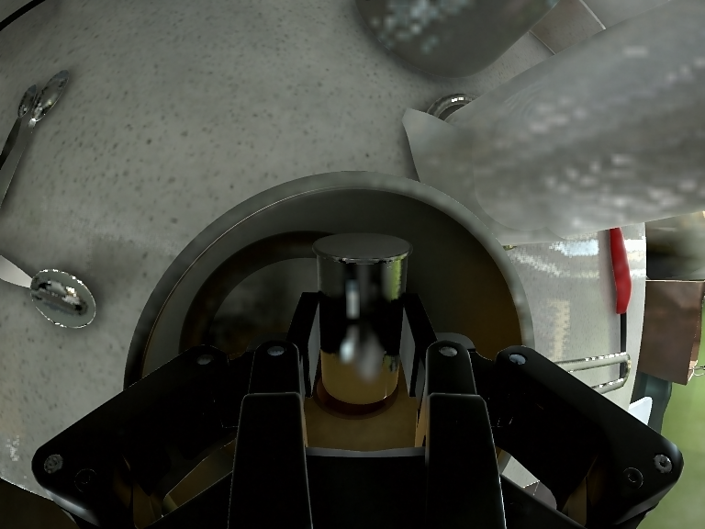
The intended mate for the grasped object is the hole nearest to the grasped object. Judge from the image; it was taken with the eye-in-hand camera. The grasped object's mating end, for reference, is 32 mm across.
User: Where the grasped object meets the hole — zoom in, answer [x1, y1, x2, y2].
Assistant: [250, 180, 520, 450]
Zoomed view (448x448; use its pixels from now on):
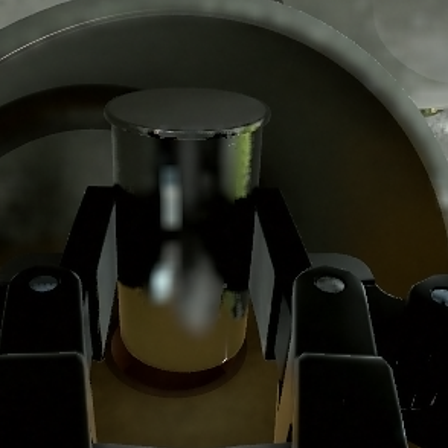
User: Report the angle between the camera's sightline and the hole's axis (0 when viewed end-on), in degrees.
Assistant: 45
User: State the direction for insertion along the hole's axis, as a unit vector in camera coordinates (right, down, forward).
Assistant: [0.00, 0.92, 0.39]
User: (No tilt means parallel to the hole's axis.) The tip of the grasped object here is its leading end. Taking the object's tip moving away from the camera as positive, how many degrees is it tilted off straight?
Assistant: -4°
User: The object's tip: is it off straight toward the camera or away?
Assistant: Toward, by 4°.
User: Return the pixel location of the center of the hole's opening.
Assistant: (174, 343)
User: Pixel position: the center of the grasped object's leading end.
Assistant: (182, 332)
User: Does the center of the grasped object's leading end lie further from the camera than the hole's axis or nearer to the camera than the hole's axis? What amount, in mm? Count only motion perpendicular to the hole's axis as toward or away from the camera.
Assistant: 1 mm further
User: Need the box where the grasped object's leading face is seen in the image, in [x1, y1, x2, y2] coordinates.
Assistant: [121, 297, 244, 374]
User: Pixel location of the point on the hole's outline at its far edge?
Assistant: (175, 303)
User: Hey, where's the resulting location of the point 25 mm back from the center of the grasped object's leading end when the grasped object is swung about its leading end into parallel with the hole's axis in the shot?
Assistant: (184, 254)
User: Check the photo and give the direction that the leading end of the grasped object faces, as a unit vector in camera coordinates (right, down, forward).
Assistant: [-0.01, 0.95, 0.32]
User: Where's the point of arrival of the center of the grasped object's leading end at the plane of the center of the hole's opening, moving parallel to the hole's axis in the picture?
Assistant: (182, 342)
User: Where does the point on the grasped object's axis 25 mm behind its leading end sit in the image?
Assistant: (184, 250)
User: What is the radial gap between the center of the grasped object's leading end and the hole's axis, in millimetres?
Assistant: 2
